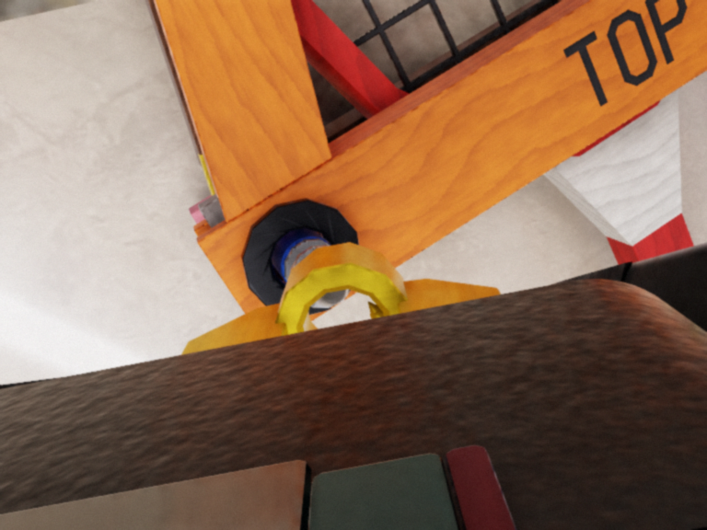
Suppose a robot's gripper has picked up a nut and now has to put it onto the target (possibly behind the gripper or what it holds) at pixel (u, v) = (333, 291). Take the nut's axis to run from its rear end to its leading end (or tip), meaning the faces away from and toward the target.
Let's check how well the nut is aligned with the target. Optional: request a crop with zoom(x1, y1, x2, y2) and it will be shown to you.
zoom(250, 200, 480, 430)
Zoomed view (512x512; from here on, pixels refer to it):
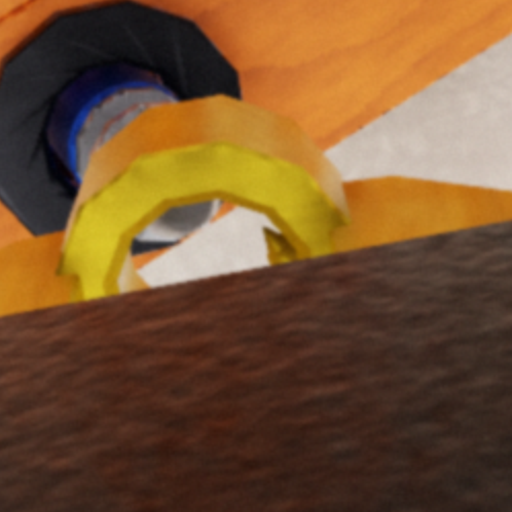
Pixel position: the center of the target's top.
(184, 204)
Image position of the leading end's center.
(211, 230)
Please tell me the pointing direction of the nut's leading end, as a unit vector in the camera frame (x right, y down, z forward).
[-0.01, -0.27, 0.96]
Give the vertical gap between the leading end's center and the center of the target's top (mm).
8.7 mm
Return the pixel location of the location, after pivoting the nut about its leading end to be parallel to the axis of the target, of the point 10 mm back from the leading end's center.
(247, 270)
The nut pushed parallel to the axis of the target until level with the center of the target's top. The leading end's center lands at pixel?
(183, 199)
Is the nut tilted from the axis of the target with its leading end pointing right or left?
Right
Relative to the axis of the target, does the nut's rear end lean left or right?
Left
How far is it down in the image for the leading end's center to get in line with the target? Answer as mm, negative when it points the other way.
0.4
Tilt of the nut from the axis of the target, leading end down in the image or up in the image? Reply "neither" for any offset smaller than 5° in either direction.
neither
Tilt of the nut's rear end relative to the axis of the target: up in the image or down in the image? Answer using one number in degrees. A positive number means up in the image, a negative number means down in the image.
-0.6
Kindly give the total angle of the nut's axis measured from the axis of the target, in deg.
15.8°
